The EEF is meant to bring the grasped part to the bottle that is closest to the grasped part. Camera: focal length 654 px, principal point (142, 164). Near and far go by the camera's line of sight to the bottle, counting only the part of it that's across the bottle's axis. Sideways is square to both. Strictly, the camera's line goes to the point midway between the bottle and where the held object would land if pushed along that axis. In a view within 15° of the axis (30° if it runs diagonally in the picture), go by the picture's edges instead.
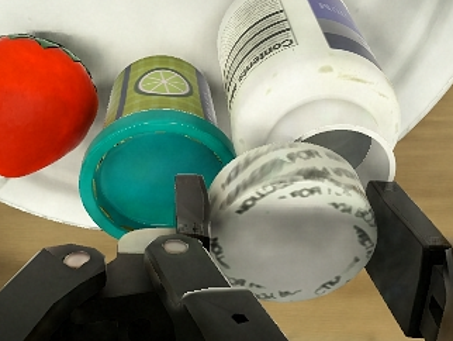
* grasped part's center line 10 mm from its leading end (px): (288, 227)

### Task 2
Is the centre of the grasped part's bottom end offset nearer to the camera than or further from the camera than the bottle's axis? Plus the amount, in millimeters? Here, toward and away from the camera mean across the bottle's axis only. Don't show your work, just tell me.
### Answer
1.0 mm further

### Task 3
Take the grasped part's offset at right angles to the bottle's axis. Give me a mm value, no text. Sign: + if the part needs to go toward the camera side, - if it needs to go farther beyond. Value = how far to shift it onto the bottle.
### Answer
1.0
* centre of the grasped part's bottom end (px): (282, 201)
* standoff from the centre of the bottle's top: 2.6 mm
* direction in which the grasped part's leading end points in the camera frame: [0.03, -0.59, 0.81]
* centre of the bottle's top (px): (332, 177)
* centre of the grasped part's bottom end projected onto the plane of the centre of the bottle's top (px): (280, 194)
